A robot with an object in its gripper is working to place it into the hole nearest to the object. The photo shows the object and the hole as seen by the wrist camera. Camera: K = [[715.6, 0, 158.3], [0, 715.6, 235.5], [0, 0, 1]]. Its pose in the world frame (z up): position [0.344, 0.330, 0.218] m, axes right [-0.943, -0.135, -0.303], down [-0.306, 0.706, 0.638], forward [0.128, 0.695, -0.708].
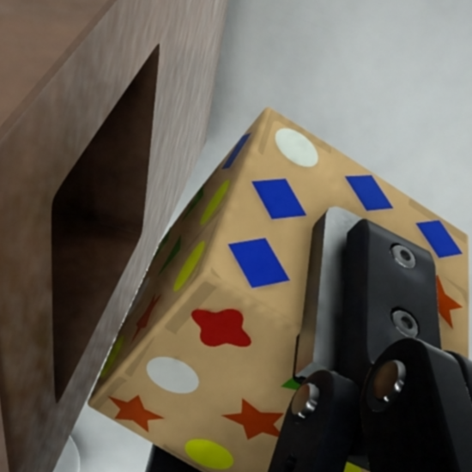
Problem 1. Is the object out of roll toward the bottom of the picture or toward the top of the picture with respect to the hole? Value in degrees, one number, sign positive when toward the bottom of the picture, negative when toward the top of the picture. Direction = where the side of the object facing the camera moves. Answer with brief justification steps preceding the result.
Across its leading end, its midline runs from (130, 347) to (205, 178)
Matched to the hole, that would run from (131, 346) to (204, 179)
So it's rolled about 1° toward the bottom of the picture
Final answer: 1
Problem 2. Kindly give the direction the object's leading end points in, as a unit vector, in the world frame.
[0.95, -0.33, 0.00]
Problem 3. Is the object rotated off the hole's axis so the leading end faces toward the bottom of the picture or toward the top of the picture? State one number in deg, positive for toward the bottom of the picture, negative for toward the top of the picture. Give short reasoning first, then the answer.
Leading end at (172, 252)
30 mm back along its center line: (290, 324)
If it were straight, that would be at (311, 292)
The difference has a component of 37.5 px toward the bottom of the picture
At about 4.76 px/mm, that's 37.5 / 4.76 = 7.9 mm
Its tail end leans asin(7.9 / 30) = 15° that way, so its leading end points toward the top of the picture
Final answer: -15
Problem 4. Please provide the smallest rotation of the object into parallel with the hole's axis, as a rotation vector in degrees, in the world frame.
[0, 0, 22]
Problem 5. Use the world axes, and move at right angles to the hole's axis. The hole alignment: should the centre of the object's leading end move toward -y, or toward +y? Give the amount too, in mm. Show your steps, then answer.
Move toward the bottom of the picture ≈ -2.4 mm, along [-0.04, 0.71, 0.70]
Move further from the camera ≈ 0.5 mm, along [-0.04, 0.70, -0.71]
y: -2.4 × 0.71 + 0.5 × 0.7 = -1.4 mm
Final answer: -y, 1.4 mm
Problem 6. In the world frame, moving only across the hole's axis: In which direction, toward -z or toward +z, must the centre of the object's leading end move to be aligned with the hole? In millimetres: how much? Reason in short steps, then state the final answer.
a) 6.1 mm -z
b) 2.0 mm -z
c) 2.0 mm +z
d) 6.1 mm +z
Move toward the bottom of the picture ≈ -2.4 mm, along [-0.04, 0.71, 0.70]
Move further from the camera ≈ 0.5 mm, along [-0.04, 0.70, -0.71]
z: -2.4 × 0.7 + 0.5 × -0.71 = -2.0 mm
Final answer: b
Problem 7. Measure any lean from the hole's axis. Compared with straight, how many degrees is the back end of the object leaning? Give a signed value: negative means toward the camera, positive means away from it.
+16°
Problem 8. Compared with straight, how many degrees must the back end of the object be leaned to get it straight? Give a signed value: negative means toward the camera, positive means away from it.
-16°
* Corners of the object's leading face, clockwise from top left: (265, 101), (197, 273), (80, 403), (157, 240)
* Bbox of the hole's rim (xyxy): [48, 35, 161, 410]
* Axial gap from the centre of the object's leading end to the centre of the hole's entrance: 15.3 mm
